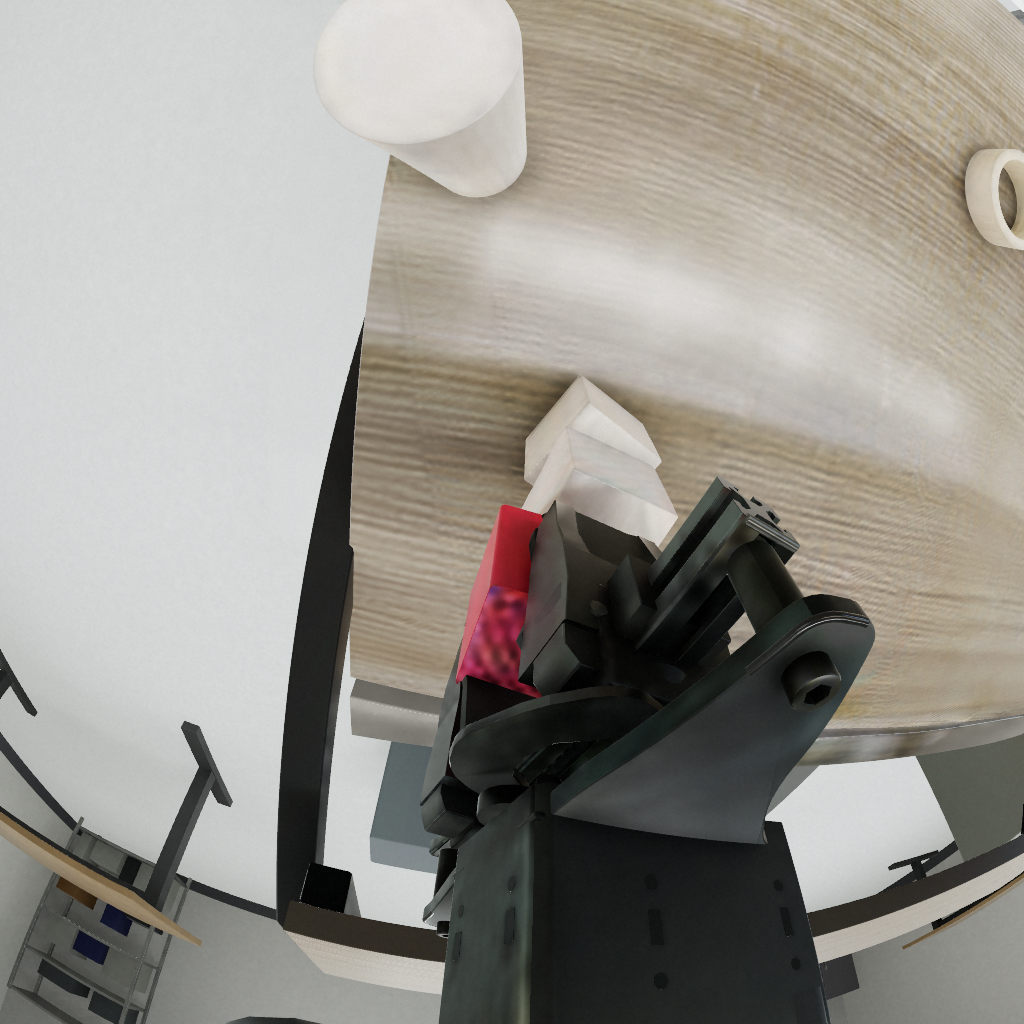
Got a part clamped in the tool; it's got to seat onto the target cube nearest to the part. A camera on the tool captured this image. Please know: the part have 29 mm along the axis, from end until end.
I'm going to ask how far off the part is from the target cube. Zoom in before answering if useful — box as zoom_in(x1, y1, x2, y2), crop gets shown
zoom_in(280, 280, 770, 770)
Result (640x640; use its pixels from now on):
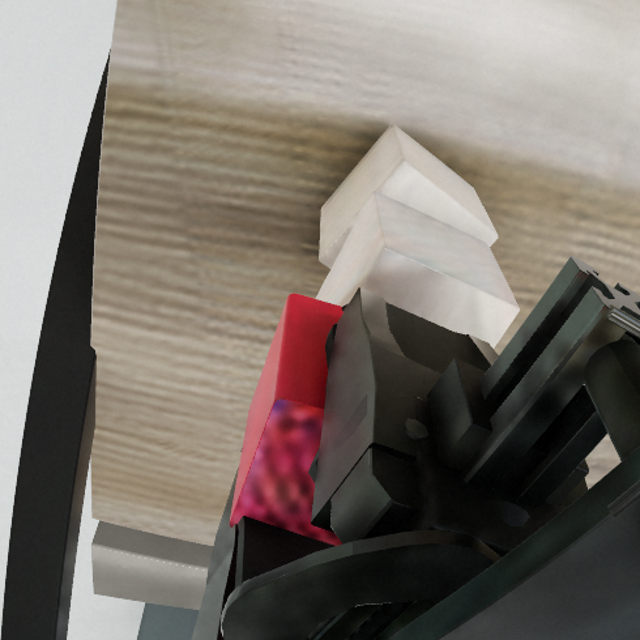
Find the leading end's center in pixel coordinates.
(342, 376)
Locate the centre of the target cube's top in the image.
(416, 343)
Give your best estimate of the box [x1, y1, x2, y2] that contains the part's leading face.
[247, 290, 444, 448]
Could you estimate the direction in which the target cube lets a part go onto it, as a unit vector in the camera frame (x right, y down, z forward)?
[0.03, -0.50, 0.86]
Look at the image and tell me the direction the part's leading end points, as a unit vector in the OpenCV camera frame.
[0.03, -0.50, 0.87]
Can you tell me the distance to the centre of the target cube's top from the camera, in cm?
12.6 cm
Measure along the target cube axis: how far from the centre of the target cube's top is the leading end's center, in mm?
5 mm
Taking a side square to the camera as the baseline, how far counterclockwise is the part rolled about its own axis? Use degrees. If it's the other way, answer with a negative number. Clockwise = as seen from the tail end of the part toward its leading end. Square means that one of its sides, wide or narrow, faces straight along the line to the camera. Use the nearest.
-20
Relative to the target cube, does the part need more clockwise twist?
Yes.
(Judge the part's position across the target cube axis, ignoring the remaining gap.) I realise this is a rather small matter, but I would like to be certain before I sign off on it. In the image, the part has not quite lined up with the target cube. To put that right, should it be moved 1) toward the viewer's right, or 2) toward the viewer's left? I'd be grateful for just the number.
1
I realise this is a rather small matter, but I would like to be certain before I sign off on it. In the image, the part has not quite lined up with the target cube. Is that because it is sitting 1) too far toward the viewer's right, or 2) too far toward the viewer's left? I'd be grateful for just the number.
2
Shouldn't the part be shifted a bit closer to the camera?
Yes
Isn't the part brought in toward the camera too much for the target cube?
No
